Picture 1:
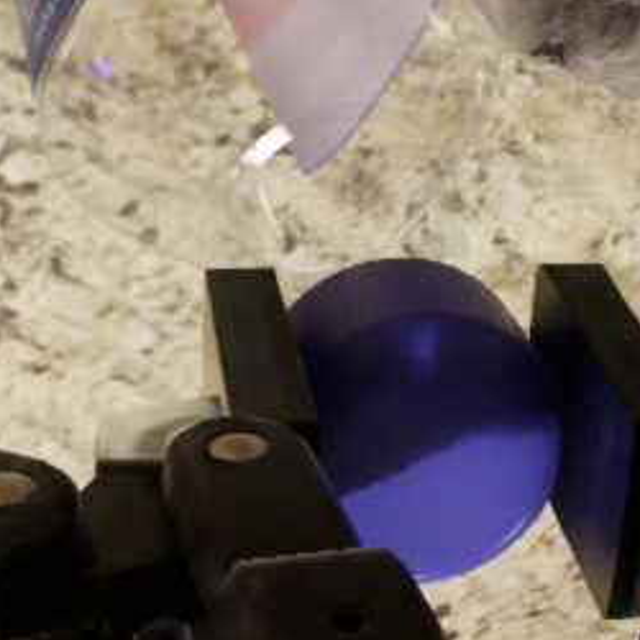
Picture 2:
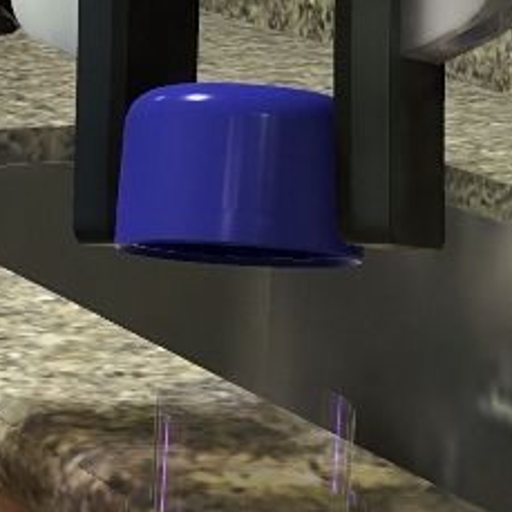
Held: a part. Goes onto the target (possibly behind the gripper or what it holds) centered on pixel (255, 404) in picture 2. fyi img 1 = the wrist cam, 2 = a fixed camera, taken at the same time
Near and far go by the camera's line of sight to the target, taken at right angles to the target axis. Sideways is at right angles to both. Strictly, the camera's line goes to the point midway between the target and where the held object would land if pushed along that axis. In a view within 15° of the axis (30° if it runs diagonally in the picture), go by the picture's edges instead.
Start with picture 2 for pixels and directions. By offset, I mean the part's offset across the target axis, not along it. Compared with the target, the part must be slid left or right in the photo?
Right

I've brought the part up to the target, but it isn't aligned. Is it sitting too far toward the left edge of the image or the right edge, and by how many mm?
The left edge, 3 mm

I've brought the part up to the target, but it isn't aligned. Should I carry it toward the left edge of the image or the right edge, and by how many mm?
The right edge, 3 mm

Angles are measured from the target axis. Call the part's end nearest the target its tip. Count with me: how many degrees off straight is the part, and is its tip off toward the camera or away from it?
18 degrees, toward the camera.

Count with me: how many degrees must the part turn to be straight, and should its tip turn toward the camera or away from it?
18 degrees, away from the camera.

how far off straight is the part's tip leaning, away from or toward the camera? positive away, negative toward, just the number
-18°
